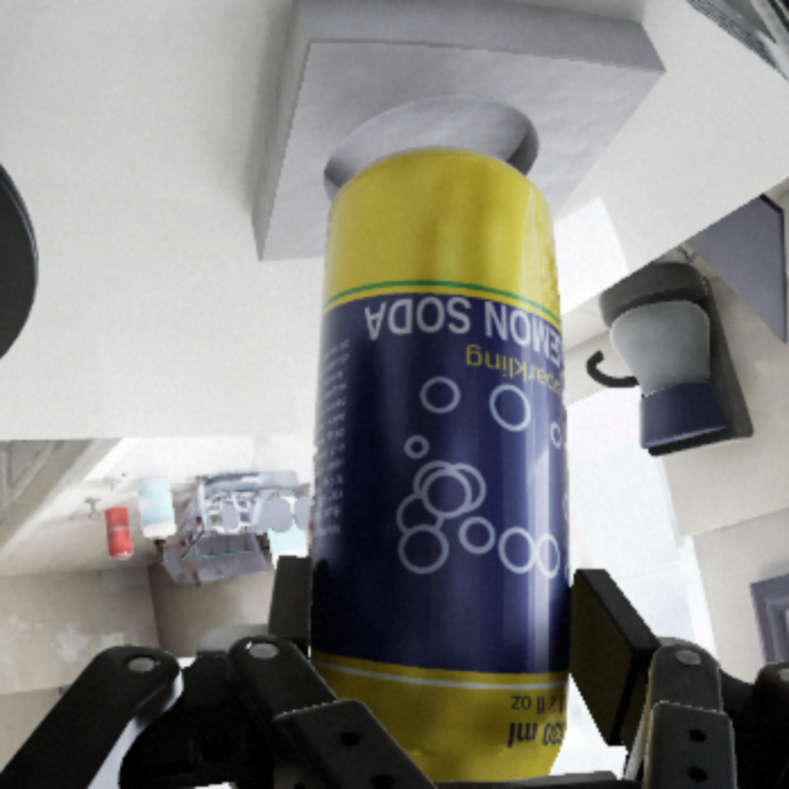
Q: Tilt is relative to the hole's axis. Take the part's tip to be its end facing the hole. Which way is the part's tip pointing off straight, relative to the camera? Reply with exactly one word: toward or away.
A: away

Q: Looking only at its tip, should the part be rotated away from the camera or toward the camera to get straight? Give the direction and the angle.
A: Toward the camera, 5.1°

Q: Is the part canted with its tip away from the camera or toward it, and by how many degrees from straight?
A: Tip away from the camera, 5.1°

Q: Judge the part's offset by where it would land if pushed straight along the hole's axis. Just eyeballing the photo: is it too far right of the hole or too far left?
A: It's too far left.

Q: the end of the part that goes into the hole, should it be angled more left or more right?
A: left

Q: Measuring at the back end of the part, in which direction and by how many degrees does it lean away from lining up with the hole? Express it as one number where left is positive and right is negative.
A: +12.3°

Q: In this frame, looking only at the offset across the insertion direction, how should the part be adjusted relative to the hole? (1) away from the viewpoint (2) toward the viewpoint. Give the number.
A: 1
